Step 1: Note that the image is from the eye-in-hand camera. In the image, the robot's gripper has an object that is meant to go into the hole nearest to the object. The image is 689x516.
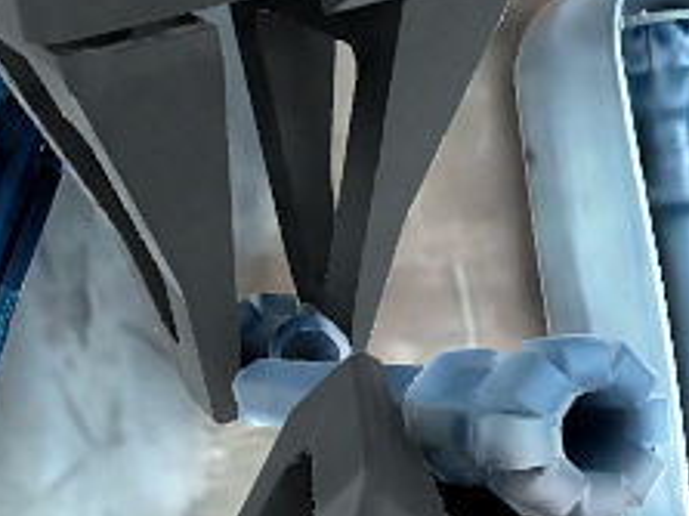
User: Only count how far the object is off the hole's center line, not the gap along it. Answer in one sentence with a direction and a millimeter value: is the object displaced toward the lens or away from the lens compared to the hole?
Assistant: It is displaced 10 mm toward the lens.
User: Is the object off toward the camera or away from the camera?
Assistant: toward the camera
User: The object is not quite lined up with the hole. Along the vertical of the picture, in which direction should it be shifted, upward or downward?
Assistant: Upward
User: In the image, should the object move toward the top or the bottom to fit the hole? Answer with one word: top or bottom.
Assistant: top
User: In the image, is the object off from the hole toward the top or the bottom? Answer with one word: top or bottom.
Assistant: bottom
